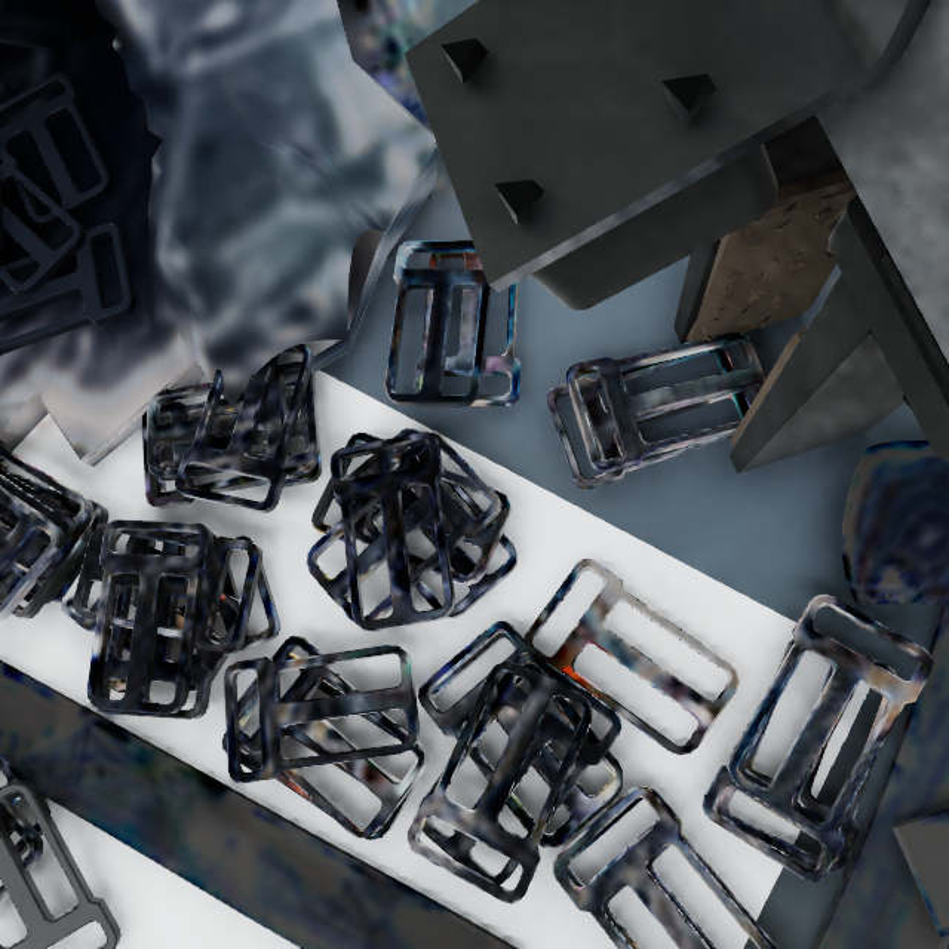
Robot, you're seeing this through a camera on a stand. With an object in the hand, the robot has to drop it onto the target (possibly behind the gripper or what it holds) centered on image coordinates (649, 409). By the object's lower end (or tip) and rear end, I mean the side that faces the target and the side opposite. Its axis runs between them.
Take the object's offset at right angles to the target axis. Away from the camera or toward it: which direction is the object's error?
Away from the camera.

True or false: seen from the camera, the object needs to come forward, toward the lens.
True

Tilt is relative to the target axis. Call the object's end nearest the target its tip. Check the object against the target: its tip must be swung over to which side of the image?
Right

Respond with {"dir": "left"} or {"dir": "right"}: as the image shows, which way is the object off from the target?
{"dir": "right"}
